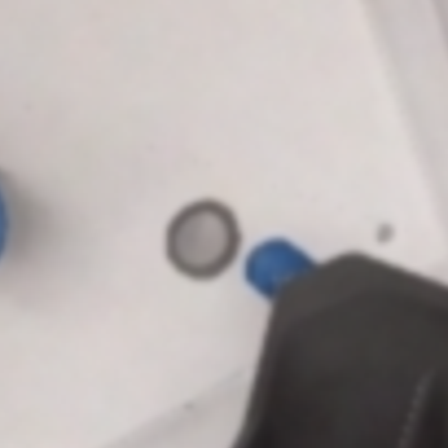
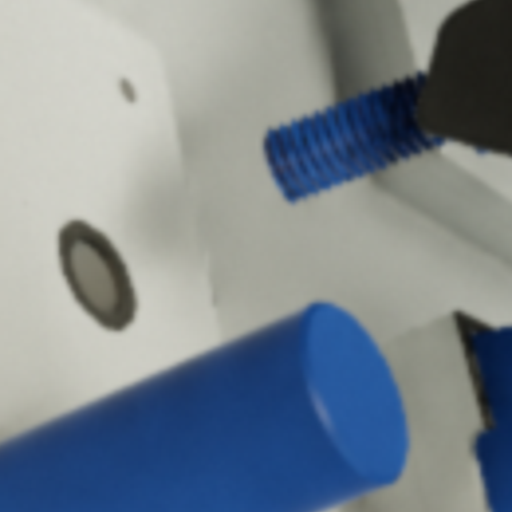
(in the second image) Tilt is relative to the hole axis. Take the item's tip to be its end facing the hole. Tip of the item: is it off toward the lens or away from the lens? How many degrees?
Toward the lens, 8.2°
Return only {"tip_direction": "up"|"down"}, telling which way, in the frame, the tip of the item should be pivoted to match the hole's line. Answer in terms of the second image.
{"tip_direction": "down"}
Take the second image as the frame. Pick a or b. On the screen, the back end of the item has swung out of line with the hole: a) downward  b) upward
a
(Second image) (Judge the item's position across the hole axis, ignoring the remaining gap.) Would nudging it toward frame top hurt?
Yes
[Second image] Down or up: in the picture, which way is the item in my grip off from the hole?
up
